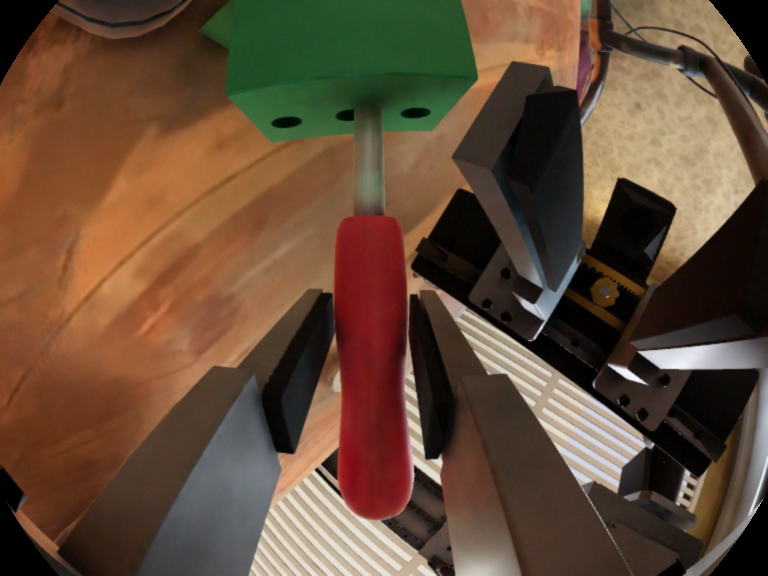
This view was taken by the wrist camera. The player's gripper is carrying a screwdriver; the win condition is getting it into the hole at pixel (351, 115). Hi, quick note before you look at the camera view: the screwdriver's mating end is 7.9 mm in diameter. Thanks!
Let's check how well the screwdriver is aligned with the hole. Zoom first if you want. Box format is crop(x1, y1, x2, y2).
crop(260, 40, 450, 230)
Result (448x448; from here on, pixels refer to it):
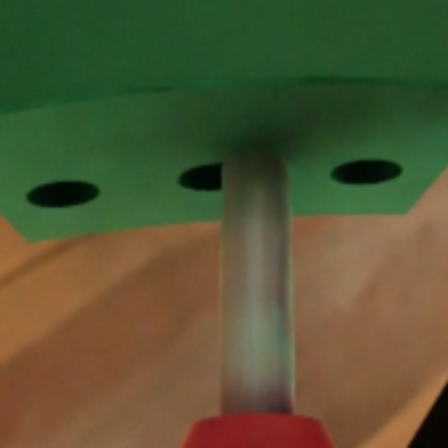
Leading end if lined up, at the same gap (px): (215, 191)
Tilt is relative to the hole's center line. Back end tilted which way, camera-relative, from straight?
Toward the camera.
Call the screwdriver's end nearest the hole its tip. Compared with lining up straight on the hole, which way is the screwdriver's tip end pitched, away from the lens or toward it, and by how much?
Away from the lens, 10°
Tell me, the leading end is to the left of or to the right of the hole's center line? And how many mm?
Right, 4.9 mm
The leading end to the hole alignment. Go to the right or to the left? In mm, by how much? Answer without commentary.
Left, 4.9 mm
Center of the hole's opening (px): (215, 177)
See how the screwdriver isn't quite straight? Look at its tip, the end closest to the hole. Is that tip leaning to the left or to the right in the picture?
Right
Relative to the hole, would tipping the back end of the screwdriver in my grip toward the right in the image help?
Yes
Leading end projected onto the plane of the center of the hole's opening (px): (254, 152)
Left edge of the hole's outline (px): (177, 181)
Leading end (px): (255, 167)
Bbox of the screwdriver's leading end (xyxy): [221, 149, 290, 184]
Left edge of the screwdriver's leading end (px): (221, 168)
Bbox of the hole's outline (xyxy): [177, 163, 252, 190]
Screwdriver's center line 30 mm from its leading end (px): (257, 416)
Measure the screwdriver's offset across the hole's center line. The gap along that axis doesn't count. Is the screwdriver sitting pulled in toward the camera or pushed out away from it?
Pulled in toward the camera, 7.1 mm.
